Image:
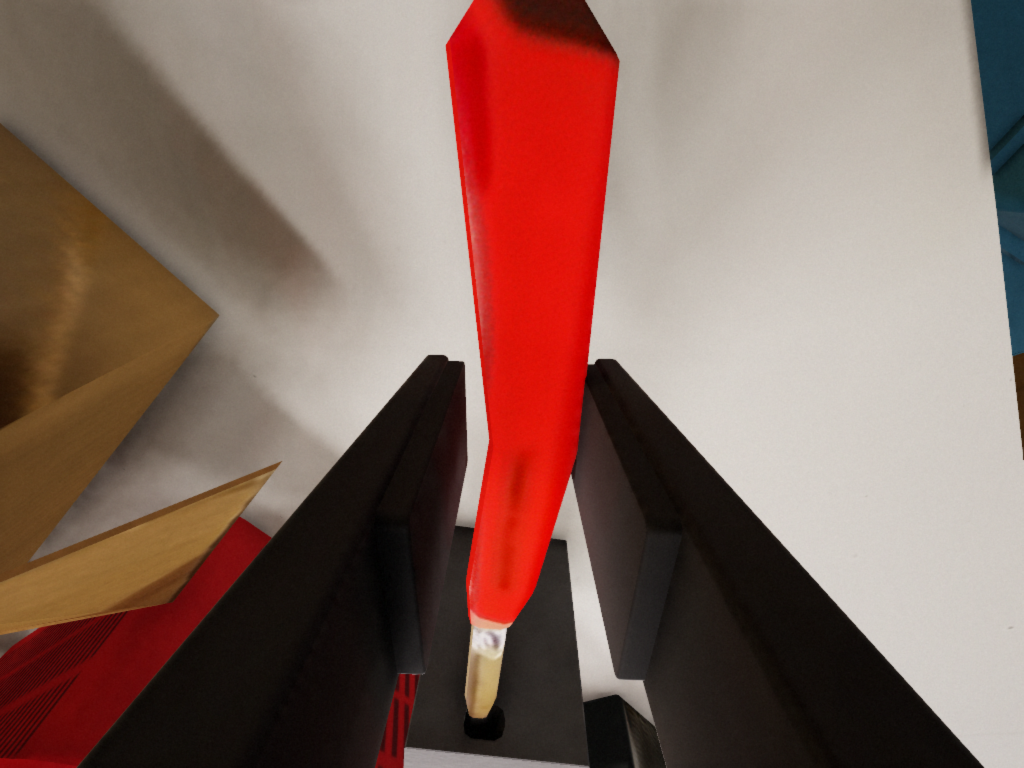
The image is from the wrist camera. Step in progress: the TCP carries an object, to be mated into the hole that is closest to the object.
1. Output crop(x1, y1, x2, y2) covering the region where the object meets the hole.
crop(430, 620, 570, 760)
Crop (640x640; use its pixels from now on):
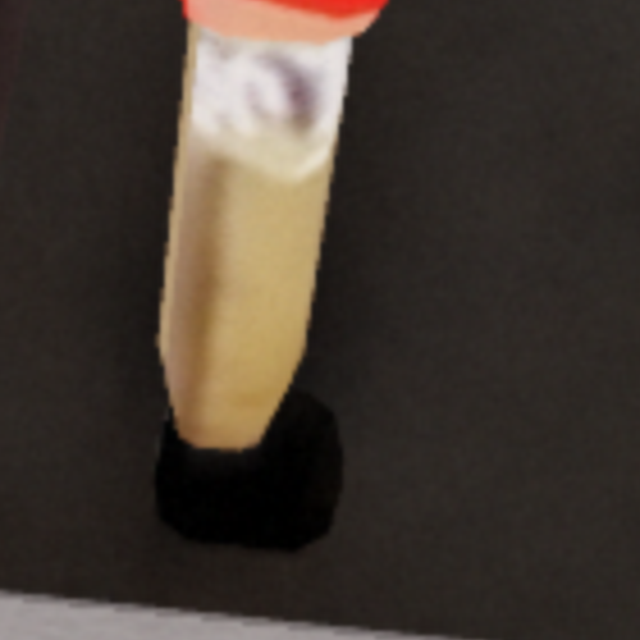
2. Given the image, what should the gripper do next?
Swing the object's rear end 5 degrees right and 6 degrees closer to the camera, pivoting on its leading end. Shift the object 2 mm right and 1 mm closer to the camera. Then guide it straight in.
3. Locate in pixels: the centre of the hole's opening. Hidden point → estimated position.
x=248, y=463
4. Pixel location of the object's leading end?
x=222, y=413
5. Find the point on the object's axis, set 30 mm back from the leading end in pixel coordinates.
x=251, y=115
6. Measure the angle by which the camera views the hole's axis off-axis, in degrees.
19 degrees
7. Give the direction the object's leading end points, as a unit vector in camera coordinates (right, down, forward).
[-0.09, 0.91, 0.40]
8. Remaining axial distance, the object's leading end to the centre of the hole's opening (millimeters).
1 mm
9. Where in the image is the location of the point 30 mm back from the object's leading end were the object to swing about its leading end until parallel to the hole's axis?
x=282, y=187
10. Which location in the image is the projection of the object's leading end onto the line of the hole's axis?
x=250, y=456
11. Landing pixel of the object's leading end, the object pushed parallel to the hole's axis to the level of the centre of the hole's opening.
x=220, y=420
